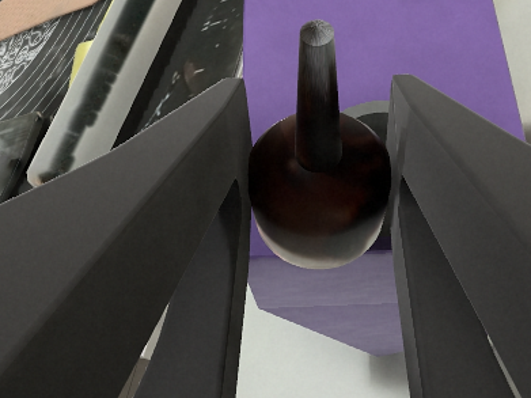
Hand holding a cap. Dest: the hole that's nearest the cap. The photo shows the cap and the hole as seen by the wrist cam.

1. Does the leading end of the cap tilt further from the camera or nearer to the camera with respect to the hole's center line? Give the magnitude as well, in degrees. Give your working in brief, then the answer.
If it were straight, the cap would be seen about 25° from end-on
It's seen about 24° from end-on
Its tail end leans 25 - 24 = 1° nearer to the camera, so its leading end points further from the camera
Answer: further, 1°
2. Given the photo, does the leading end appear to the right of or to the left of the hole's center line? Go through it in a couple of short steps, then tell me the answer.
Leading end at [319, 211], hole at [385, 164]
Gap along the axis ≈ 6.3 mm
Pushed straight in, it lands at [319, 227]
Its miss has a component of 61.2 px to the left
Scale that way ≈ 5.79 px/mm
Offset = 61.2 / 5.79 = 10.6 mm
Answer: left
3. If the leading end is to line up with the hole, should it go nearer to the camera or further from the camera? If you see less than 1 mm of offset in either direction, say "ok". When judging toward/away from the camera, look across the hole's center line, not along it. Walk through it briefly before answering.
Leading end at [319, 211], hole at [385, 164]
Gap along the axis ≈ 6.3 mm
Pushed straight in, it lands at [319, 227]
Its miss has a component of 67.0 px nearer to the camera
Scale that way ≈ 5.17 px/mm
Offset = 67.0 / 5.17 = 13.0 mm
Answer: further
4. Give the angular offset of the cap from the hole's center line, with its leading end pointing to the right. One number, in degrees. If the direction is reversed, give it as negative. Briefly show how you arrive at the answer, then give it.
Leading end at [319, 211]
30 mm back along its center line: [317, 104]
If it were straight, that would be at [313, 102]
The difference has a component of 3.9 px to the right
At about 8.68 px/mm, that's 3.9 / 8.68 = 0.4 mm
Its tail end leans asin(0.4 / 30) = 1° that way, so its leading end points to the left
Answer: -1
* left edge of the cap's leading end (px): [256, 206]
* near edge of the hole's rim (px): [383, 222]
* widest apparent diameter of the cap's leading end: 128 px
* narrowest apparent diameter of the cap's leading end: 115 px
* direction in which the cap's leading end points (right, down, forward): [0.04, 0.45, 0.89]
